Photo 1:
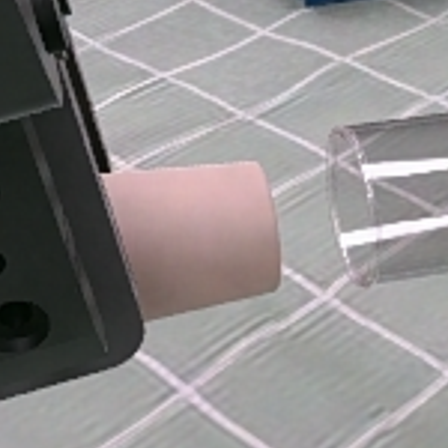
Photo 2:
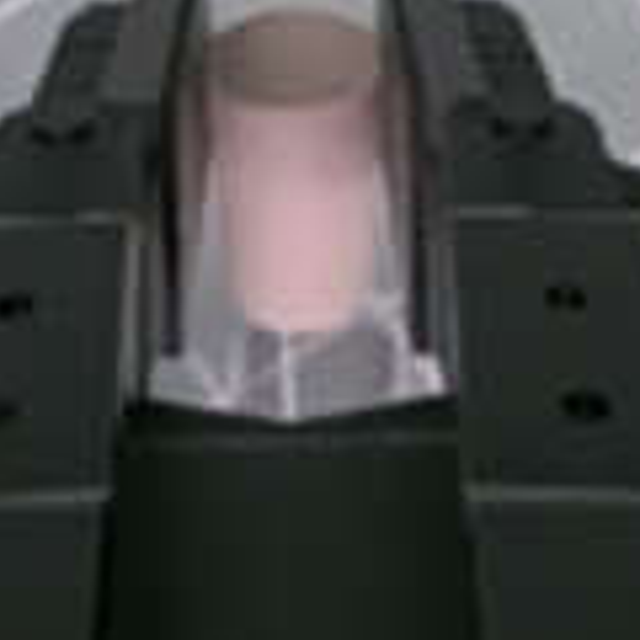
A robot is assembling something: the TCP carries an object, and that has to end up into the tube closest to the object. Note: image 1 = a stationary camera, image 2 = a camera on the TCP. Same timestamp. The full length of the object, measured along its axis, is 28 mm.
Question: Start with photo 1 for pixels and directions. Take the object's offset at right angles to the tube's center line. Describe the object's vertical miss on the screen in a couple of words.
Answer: Too far down
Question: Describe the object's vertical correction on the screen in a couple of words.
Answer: Move it up
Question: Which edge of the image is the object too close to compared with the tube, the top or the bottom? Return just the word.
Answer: bottom
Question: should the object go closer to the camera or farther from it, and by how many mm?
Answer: farther from the camera, 2 mm
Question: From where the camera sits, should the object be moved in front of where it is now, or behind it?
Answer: behind
